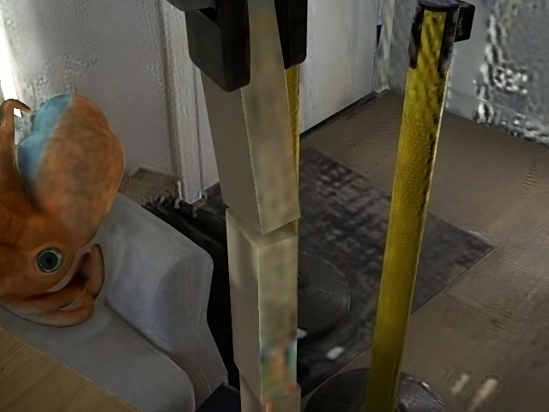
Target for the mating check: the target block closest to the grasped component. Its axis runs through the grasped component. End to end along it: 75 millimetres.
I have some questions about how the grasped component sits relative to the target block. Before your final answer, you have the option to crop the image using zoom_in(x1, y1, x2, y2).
zoom_in(130, 10, 410, 290)
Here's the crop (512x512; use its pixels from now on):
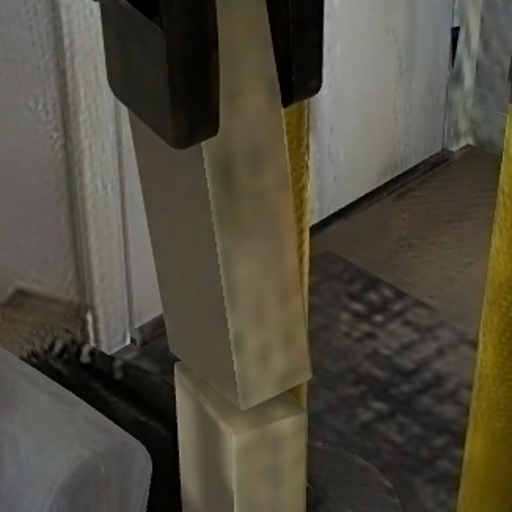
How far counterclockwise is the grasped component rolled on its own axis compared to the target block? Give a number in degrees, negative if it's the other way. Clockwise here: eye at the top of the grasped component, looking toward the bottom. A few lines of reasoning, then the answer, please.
Across its bottom, its midline runs from (204, 381) to (274, 349)
Matched to the target block, that would run from (202, 379) to (276, 351)
So it's rolled about 6° counterclockwise
Final answer: 6
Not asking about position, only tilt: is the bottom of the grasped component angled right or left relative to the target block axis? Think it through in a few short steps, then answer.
Bottom at (239, 365)
30 mm back along its center line: (220, 217)
If it were straight, that would be at (236, 219)
The difference has a component of 16.5 px left
At about 5.99 px/mm, that's 16.5 / 5.99 = 2.8 mm
Its top leans asin(2.8 / 30) = 5° that way, so its bottom points right
Final answer: Right
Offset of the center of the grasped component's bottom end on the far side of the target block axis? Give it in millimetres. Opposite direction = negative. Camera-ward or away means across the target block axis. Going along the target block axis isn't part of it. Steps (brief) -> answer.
Bottom at (239, 365), target block at (239, 385)
Gap along the axis ≈ 4.6 mm
Pushed straight on, it lands at (240, 385)
Its miss has a component of 0.3 px to the far side
Scale that way ≈ 3.33 px/mm
Offset = 0.3 / 3.33 = 0.1 mm
Final answer: 0.1
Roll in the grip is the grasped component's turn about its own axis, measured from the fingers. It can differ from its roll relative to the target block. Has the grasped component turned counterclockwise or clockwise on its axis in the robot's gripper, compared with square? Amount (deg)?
1° clockwise
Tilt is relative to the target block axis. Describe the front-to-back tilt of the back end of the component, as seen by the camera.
Leaning away from the camera
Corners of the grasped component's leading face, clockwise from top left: (168, 351), (237, 321), (314, 378), (242, 413)
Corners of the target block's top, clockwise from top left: (171, 361), (244, 339), (309, 411), (233, 437)
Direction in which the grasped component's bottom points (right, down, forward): [0.10, 0.82, 0.56]
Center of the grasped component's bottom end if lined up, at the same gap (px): (238, 365)
